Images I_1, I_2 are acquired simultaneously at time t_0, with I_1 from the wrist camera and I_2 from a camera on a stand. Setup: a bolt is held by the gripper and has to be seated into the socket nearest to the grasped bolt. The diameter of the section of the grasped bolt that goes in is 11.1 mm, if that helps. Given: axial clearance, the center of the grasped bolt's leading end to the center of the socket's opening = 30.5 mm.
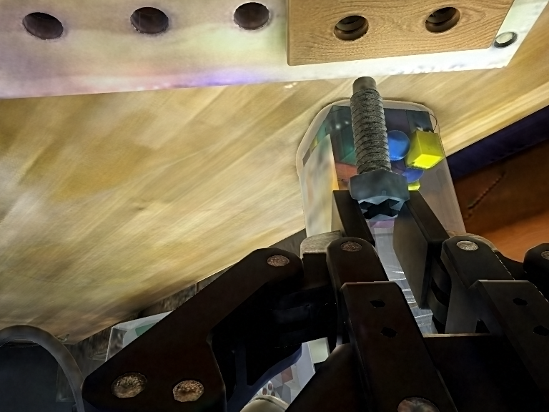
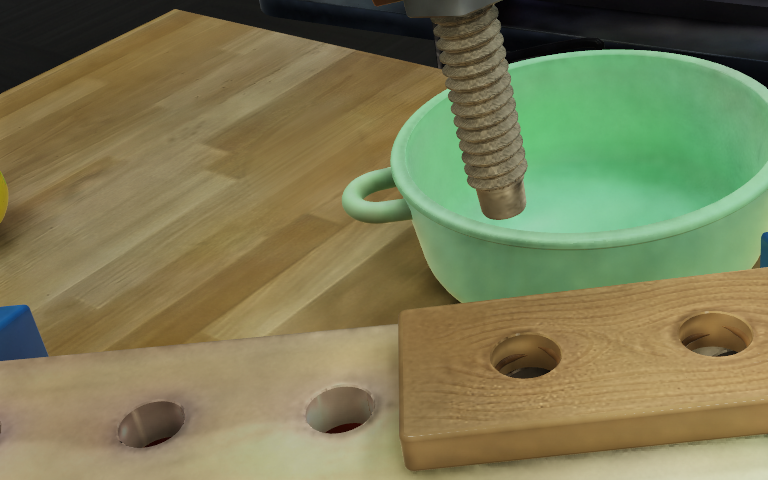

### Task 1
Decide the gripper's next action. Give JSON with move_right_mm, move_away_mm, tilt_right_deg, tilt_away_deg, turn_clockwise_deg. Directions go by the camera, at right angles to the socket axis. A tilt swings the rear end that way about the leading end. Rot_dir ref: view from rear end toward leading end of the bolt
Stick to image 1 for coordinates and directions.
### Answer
{"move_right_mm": -0.5, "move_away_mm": 5.3, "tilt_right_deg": 4, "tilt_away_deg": 3, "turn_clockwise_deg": 0}

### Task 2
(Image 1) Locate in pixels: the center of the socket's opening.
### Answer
(351, 28)

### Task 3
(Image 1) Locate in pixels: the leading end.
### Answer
(364, 83)

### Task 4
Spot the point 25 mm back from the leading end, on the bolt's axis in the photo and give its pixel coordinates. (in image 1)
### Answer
(370, 141)

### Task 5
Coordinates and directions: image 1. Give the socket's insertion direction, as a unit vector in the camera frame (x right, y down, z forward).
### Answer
[-0.10, -0.90, 0.41]

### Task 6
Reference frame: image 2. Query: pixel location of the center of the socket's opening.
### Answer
(525, 354)

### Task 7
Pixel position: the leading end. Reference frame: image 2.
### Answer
(504, 209)

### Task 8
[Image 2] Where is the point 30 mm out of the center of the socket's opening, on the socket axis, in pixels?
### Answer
(512, 226)

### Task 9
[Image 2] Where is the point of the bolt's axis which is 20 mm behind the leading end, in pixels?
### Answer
(484, 113)

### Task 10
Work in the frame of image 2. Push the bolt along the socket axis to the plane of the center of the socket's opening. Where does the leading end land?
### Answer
(518, 338)

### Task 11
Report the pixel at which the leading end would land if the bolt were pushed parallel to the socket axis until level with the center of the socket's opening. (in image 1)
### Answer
(350, 19)

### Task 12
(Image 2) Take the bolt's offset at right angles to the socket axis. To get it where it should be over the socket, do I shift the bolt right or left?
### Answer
right
